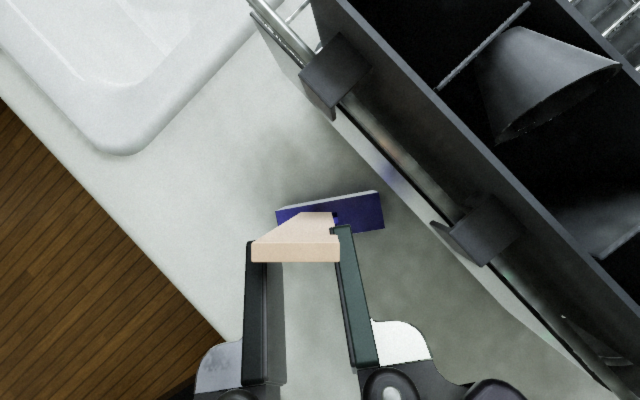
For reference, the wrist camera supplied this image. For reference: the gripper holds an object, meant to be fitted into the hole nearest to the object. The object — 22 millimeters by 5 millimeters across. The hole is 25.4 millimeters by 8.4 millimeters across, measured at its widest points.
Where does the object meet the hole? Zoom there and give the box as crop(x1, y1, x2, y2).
crop(260, 180, 360, 280)
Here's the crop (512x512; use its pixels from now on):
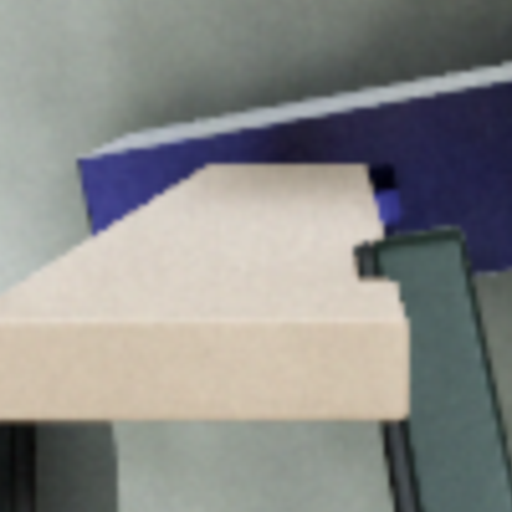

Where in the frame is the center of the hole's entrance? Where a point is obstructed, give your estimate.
(311, 207)

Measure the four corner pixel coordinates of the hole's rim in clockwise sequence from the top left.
(220, 194), (392, 163), (402, 220), (231, 250)

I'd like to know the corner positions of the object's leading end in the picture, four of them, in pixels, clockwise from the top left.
(208, 164), (365, 163), (365, 199), (208, 199)

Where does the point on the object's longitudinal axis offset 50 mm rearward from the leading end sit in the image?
(268, 214)

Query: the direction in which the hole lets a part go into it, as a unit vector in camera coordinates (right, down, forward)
[0.08, -0.07, 0.99]

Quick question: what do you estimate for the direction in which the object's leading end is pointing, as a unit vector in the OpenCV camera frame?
[0.02, -0.01, 1.00]

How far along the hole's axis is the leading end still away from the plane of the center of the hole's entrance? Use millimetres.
Unclear when looking along the axis: probably 0 to 18 mm. A look from the side would settle it.

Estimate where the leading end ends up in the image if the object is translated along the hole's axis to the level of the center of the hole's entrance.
(292, 174)

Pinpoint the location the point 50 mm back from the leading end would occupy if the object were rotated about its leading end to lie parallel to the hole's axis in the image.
(240, 242)

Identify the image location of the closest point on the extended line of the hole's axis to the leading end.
(306, 215)

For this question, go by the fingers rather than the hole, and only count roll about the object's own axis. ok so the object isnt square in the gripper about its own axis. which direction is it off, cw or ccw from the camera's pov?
cw

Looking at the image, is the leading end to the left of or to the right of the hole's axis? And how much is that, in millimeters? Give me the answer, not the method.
Left, 3 mm

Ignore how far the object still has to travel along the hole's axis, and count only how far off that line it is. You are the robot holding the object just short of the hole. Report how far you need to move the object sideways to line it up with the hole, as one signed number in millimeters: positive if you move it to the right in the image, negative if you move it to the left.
+3 mm

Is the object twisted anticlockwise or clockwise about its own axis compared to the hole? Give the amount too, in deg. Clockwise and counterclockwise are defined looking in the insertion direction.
Clockwise, 10.2 degrees

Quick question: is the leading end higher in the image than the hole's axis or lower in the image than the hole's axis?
Higher

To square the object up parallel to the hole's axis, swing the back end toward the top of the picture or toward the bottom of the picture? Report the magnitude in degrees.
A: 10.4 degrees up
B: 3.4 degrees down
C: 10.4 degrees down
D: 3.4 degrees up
B

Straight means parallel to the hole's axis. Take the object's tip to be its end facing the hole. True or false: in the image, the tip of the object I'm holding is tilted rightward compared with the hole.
False

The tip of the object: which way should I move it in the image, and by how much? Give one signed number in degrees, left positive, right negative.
-3.4°

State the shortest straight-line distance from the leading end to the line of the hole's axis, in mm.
6 mm
